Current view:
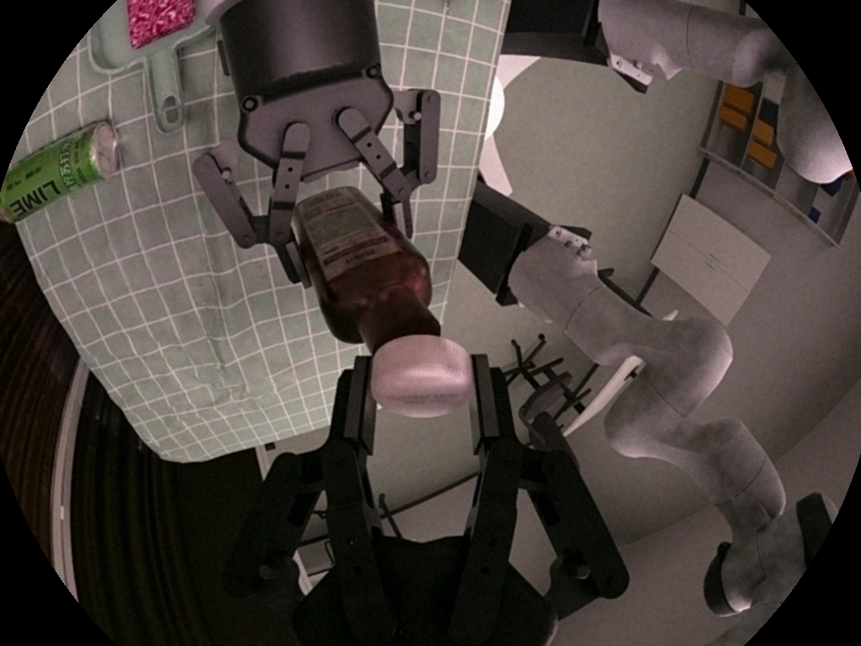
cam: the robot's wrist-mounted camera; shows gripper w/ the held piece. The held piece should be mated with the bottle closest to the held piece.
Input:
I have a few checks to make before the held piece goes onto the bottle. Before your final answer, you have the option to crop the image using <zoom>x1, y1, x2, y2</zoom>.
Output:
<zoom>320, 280, 500, 460</zoom>
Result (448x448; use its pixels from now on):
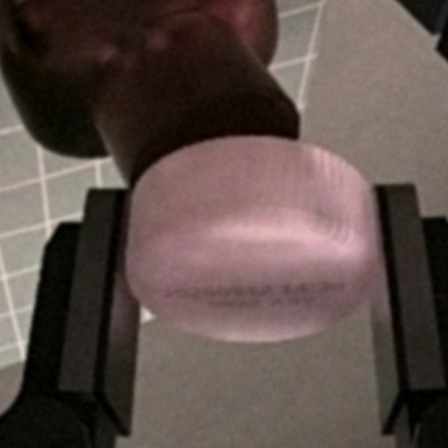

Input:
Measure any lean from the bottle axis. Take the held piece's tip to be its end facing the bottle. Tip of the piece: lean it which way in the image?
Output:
Left

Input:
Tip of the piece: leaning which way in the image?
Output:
Right
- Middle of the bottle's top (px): (218, 160)
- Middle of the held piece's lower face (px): (252, 211)
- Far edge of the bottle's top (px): (246, 204)
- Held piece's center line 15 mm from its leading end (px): (252, 288)
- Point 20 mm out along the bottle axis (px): (269, 240)
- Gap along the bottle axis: 13.3 mm
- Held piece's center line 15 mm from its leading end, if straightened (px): (294, 276)
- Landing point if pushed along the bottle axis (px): (218, 158)
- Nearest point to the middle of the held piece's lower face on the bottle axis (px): (251, 212)
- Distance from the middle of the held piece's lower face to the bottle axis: 0.4 mm
